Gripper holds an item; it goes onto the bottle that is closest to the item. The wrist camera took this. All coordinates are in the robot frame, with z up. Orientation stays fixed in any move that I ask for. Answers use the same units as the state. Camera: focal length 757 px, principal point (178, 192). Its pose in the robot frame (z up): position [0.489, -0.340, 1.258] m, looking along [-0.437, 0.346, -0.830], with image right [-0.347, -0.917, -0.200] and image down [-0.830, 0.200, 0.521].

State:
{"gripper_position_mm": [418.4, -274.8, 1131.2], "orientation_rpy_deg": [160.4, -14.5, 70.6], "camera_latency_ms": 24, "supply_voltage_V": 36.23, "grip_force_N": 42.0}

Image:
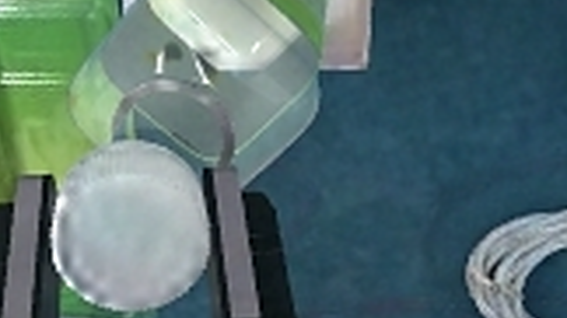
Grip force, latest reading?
42.0 N
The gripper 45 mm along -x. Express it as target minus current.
[-45.0, 0.0, 0.0]
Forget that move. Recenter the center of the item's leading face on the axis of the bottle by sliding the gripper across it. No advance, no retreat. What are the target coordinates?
[417.9, -277.1, 1131.2]
